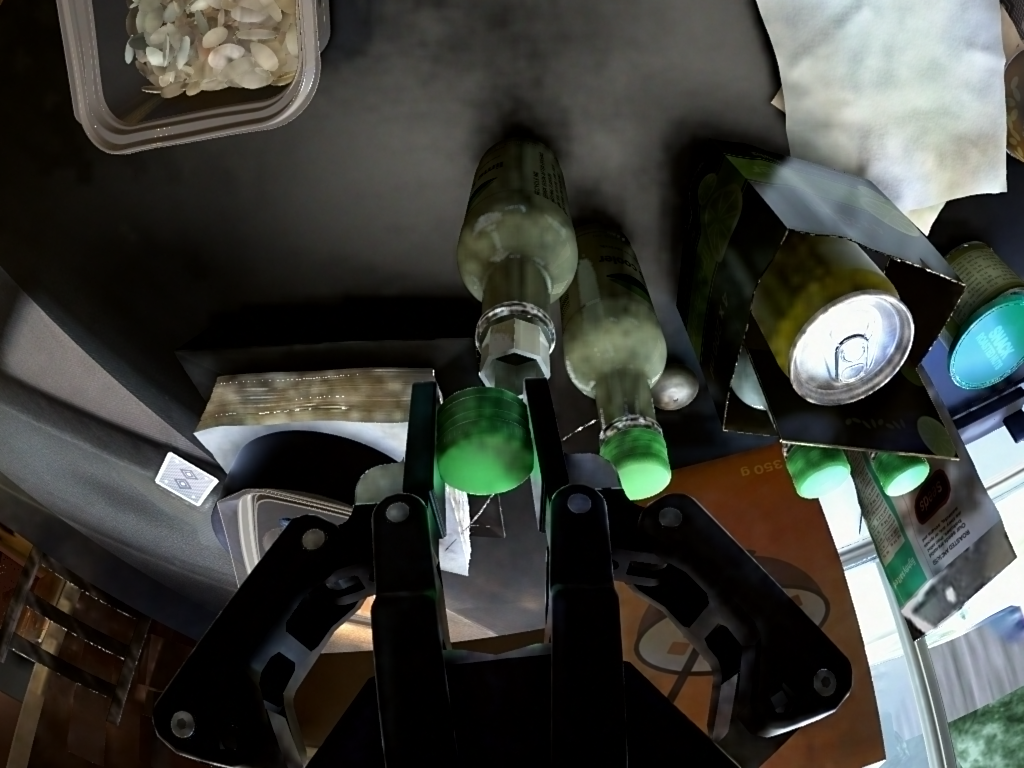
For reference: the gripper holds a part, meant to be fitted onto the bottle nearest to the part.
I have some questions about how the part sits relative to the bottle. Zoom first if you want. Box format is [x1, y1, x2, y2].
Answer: [360, 300, 580, 520]
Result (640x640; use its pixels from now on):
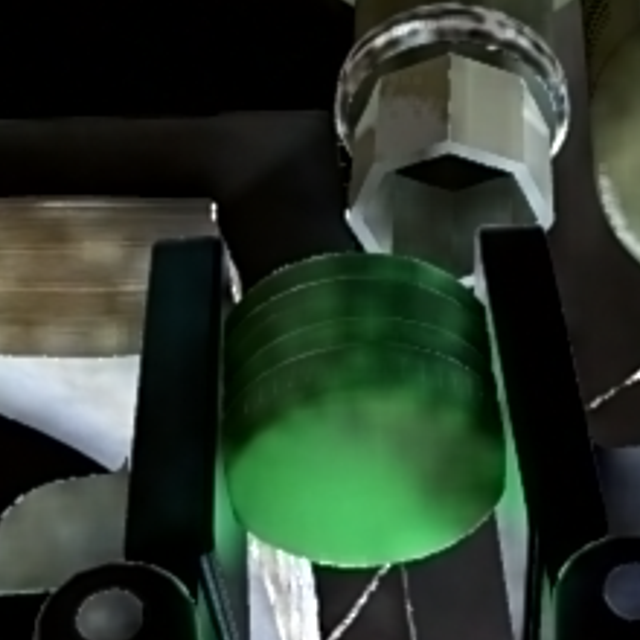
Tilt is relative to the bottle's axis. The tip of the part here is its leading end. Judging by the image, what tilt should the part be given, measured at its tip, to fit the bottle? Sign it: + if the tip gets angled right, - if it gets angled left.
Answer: 6°
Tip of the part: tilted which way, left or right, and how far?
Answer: 6° to the left
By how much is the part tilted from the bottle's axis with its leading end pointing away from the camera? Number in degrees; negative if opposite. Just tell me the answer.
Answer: 1
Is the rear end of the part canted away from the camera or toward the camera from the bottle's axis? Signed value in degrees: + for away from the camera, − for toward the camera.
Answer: -1
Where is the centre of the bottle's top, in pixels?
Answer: [450, 219]
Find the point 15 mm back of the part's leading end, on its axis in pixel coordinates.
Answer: [363, 469]
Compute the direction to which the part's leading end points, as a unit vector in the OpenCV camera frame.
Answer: [-0.08, -0.68, 0.73]
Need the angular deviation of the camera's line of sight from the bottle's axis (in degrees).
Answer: 43°
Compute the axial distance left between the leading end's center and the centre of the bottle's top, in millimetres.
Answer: 17.0 mm
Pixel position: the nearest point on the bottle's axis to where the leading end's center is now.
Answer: [447, 345]
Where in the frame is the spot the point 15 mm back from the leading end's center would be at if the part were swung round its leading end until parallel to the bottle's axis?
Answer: [346, 471]
